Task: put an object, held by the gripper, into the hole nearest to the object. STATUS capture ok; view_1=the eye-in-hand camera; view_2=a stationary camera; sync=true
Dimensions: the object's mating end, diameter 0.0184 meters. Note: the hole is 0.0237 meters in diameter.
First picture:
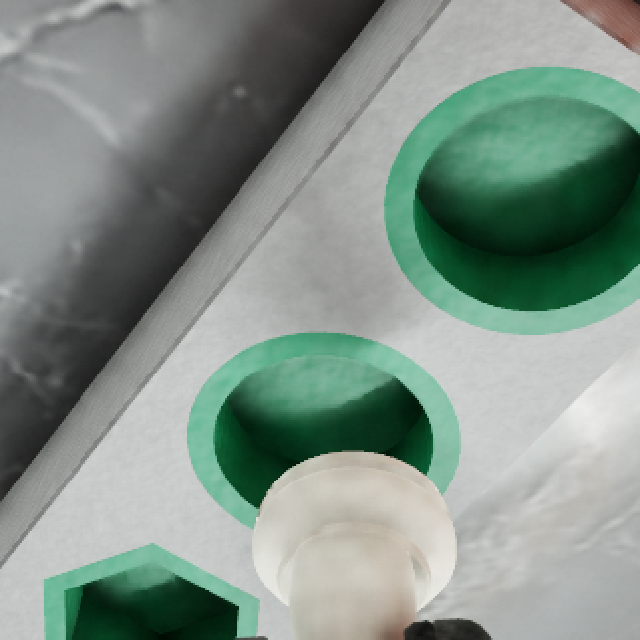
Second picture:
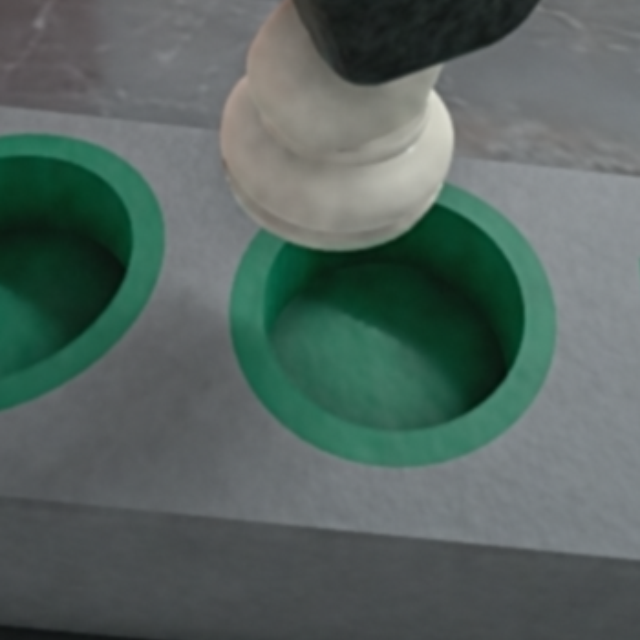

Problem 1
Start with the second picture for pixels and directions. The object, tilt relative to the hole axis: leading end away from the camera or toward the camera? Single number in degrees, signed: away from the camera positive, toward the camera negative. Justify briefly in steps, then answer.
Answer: Leading end at [332, 167]
10 mm back along its center line: [348, 73]
If it were straight, that would be at [340, 76]
The difference has a component of 4.4 px away from the camera
At about 9.17 px/mm, that's 4.4 / 9.17 = 0.5 mm
Its tail end leans asin(0.5 / 10) = 3° that way, so its leading end points toward the camera
=> -3
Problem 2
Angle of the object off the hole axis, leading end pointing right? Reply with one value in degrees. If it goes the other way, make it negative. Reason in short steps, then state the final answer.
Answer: Leading end at [332, 167]
10 mm back along its center line: [348, 73]
If it were straight, that would be at [340, 76]
The difference has a component of 6.9 px right
At about 13.06 px/mm, that's 6.9 / 13.06 = 0.5 mm
Its tail end leans asin(0.5 / 10) = 3° that way, so its leading end points left
=> -3
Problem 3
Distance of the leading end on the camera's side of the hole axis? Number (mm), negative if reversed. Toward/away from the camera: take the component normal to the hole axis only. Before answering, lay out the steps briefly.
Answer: The second picture: leading end at [332, 167], hole at [395, 300]
The first picture: leading end at [354, 514], hole at [322, 444]
Let g be the gap along the axis, d the offset away from the second picture's camera, and s the offset to the right in the second picture
s ≈ -6.6 mm
In the second picture it looks 9.1 mm out along the axis: 0.58 g + 0.81 d + 0.05 s = 9.1
In the first picture it looks 3.2 mm across the axis (right is positive): 0.84 d - 0.54 s = 3.2
Solving: g = 16.9 mm, d = -0.4 mm
=> 0.4
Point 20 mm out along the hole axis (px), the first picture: [316, 585]
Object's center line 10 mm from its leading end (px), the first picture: [354, 602]
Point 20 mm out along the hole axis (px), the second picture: [418, 143]
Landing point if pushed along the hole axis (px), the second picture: [321, 296]
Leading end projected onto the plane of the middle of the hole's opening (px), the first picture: [355, 403]
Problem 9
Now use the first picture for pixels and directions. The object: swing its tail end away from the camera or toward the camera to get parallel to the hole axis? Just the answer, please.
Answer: Toward
